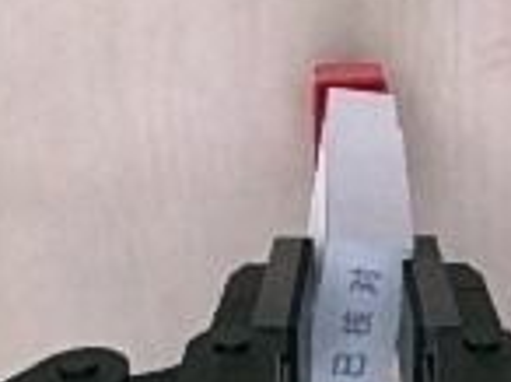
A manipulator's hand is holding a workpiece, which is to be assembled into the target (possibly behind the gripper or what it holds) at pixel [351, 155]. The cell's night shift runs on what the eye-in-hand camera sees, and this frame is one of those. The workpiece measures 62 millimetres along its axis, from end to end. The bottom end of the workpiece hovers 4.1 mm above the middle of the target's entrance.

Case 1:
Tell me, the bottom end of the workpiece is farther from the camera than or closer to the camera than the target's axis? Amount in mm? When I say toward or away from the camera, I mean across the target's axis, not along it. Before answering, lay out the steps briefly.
Leading end at (350, 159), target at (351, 155)
Gap along the axis ≈ 4.1 mm
Pushed straight in, it lands at (350, 154)
Its miss has a component of 1.7 px closer to the camera
Scale that way ≈ 4.07 px/mm
Offset = 1.7 / 4.07 = 0.4 mm
Final answer: 0.4 mm closer
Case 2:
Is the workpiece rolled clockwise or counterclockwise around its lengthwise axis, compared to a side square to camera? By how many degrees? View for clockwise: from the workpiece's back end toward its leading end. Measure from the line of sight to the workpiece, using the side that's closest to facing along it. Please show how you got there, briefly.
Across its leading end, its midline runs from (318, 155) to (382, 162)
Square to the camera, that would run from (318, 159) to (382, 158)
So it's rolled about 10° clockwise
Final answer: 10° clockwise
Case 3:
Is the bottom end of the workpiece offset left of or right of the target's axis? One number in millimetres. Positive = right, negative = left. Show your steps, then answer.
Leading end at (350, 159), target at (351, 155)
Gap along the axis ≈ 4.1 mm
Pushed straight in, it lands at (350, 154)
Its miss has a component of 1.3 px left
Scale that way ≈ 4.22 px/mm
Offset = 1.3 / 4.22 = 0.3 mm
Final answer: -0.3
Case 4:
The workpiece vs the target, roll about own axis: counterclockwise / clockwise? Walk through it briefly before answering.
Across its leading end, its midline runs from (318, 155) to (382, 162)
Matched to the target, that would run from (318, 159) to (382, 158)
So it's rolled about 9° clockwise
Final answer: clockwise
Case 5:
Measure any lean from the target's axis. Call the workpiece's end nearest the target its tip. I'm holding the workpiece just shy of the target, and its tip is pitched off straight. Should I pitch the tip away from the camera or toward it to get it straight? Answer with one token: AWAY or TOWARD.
AWAY
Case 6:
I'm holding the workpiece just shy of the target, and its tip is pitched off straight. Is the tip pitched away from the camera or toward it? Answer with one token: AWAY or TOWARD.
TOWARD
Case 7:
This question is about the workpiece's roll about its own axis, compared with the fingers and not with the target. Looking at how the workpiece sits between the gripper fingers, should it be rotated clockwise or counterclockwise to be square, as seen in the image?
Counterclockwise
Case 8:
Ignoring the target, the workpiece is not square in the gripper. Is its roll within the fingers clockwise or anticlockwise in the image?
Clockwise
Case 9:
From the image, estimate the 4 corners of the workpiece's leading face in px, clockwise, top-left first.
(328, 87), (394, 95), (371, 226), (309, 219)
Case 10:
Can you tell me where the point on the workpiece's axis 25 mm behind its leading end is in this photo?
(352, 214)
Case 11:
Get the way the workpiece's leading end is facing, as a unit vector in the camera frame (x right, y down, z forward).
[-0.01, -0.38, 0.92]
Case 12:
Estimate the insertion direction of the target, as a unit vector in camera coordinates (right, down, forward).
[-0.01, -0.20, 0.98]
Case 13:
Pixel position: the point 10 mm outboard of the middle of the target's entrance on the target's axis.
(352, 168)
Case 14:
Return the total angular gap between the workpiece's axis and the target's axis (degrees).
11
